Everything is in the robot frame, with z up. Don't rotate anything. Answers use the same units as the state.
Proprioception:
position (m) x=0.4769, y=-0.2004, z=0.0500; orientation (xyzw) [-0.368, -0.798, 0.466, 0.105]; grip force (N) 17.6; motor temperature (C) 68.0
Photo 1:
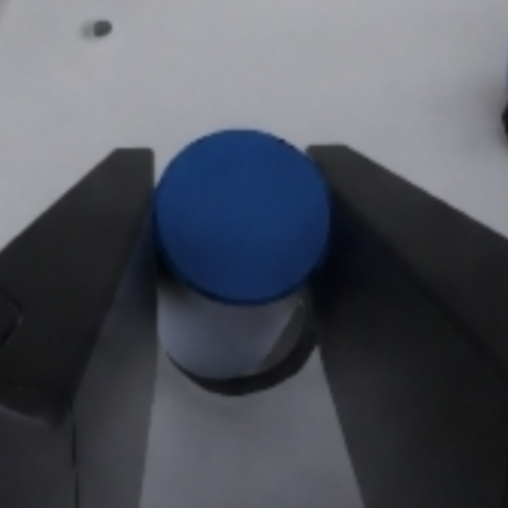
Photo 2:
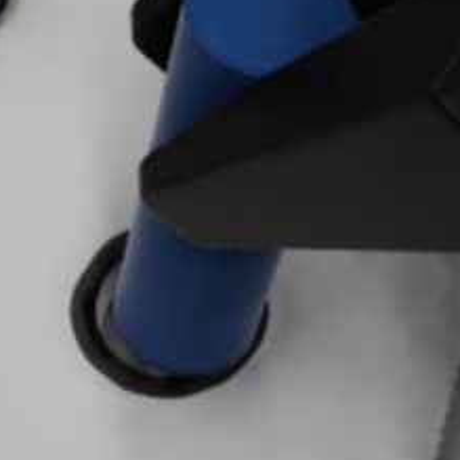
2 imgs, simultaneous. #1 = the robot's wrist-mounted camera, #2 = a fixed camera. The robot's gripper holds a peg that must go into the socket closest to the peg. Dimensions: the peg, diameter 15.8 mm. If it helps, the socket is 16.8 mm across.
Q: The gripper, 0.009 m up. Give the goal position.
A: x=0.4769, y=-0.2004, z=0.0590
